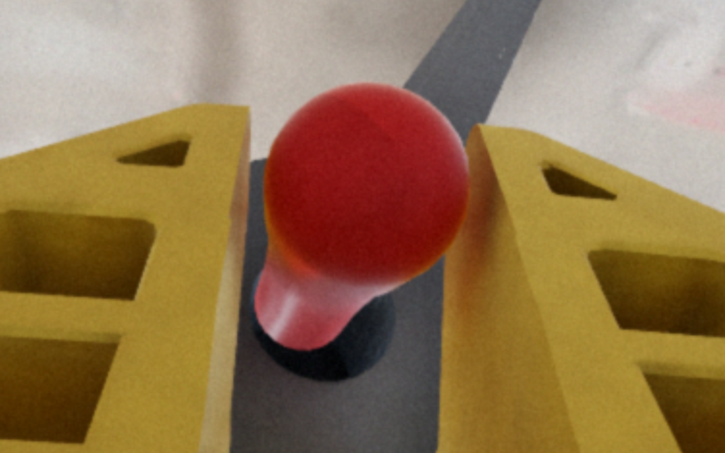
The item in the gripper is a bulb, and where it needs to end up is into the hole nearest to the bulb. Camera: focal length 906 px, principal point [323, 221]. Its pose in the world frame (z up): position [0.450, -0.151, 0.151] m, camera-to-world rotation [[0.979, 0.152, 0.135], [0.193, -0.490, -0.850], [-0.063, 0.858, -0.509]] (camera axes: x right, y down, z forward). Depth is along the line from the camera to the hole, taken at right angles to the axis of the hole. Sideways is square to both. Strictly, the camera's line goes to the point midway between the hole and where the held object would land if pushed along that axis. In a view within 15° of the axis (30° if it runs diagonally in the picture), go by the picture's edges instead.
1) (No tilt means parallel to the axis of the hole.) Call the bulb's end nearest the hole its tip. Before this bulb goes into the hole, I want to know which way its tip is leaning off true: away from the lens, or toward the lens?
Away from the lens
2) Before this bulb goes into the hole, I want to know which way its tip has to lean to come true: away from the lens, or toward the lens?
Toward the lens
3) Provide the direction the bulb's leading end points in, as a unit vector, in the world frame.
[0.01, -0.99, -0.15]
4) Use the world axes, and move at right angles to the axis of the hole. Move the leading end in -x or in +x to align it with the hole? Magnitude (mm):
+x, 3.4 mm
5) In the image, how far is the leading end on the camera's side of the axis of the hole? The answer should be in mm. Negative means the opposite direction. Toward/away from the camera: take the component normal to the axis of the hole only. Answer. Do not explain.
3.3
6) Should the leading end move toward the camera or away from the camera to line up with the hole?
Away
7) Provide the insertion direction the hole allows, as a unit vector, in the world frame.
[0.00, -1.00, 0.00]
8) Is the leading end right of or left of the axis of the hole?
Left
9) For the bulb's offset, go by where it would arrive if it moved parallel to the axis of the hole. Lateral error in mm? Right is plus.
-2.5 mm
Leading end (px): [301, 304]
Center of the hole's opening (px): [323, 310]
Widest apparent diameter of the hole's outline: 150 px
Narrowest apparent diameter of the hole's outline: 134 px
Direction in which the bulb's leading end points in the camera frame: [-0.17, 0.36, 0.92]
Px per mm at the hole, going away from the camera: 7.7
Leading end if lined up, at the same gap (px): [333, 289]
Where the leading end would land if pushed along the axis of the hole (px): [293, 324]
